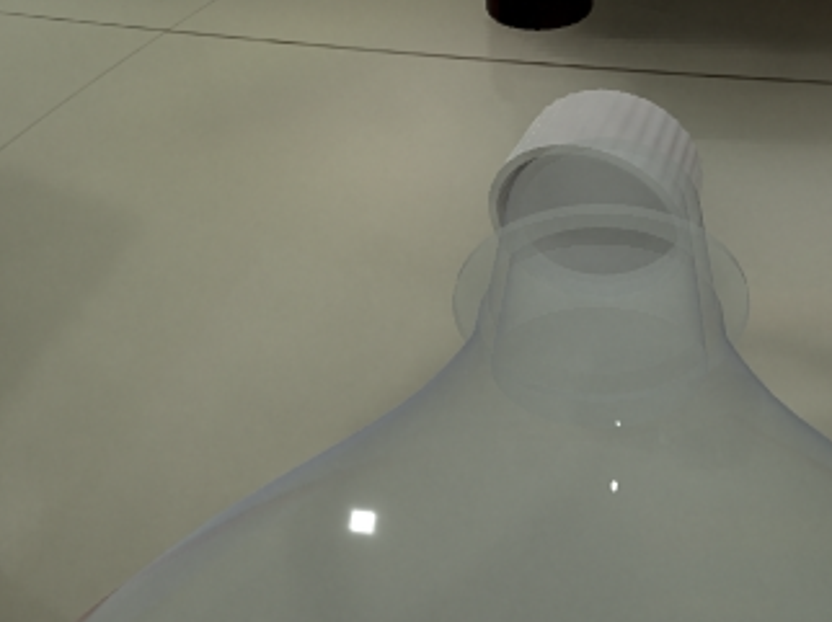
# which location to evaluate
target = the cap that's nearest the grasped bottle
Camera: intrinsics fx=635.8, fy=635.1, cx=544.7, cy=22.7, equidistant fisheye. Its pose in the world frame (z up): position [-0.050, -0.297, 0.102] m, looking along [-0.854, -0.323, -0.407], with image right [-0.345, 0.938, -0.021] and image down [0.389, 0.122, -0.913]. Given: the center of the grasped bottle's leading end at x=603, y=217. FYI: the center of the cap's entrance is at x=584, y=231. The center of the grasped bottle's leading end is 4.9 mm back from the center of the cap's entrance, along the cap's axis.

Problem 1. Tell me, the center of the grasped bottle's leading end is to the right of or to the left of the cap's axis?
Right
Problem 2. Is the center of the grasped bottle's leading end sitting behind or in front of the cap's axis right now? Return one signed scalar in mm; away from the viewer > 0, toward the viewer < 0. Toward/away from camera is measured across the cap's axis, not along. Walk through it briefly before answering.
Leading end at x=603, y=217, cap at x=584, y=231
Gap along the axis ≈ 4.9 mm
Pushed straight in, it lands at x=613, y=194
Its miss has a component of 45.1 px toward the viewer
Scale that way ≈ 5.17 px/mm
Offset = 45.1 / 5.17 = 8.7 mm
Final answer: -8.7
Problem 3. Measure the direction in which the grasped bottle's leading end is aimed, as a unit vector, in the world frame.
[-0.97, -0.26, -0.01]
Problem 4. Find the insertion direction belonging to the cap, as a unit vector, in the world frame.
[-1.00, 0.00, 0.00]
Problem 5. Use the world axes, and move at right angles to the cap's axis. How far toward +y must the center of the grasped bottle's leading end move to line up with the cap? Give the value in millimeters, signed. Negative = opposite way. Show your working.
Move to the right ≈ -1.6 mm, along [0.00, 0.96, -0.28]
Move away from the viewer ≈ 8.7 mm, along [0.00, -0.28, -0.96]
y: -1.6 × 0.96 + 8.7 × -0.28 = -4.0 mm
Final answer: -4.0
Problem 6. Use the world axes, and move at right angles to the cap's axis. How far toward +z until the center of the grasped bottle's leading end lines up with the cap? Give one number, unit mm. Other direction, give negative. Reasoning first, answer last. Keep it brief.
Move to the right ≈ -1.6 mm, along [0.00, 0.96, -0.28]
Move away from the viewer ≈ 8.7 mm, along [0.00, -0.28, -0.96]
z: -1.6 × -0.28 + 8.7 × -0.96 = -7.9 mm
Final answer: -7.9
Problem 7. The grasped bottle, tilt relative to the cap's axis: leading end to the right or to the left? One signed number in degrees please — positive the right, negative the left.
-14
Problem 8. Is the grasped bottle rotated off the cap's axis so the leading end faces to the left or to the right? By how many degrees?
14 degrees left
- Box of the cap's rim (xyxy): [497, 153, 677, 296]
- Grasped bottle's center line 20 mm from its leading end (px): x=599, y=337
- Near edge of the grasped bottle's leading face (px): x=635, y=141
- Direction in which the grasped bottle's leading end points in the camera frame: [0.09, -0.40, 0.91]
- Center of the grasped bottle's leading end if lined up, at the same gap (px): x=573, y=253
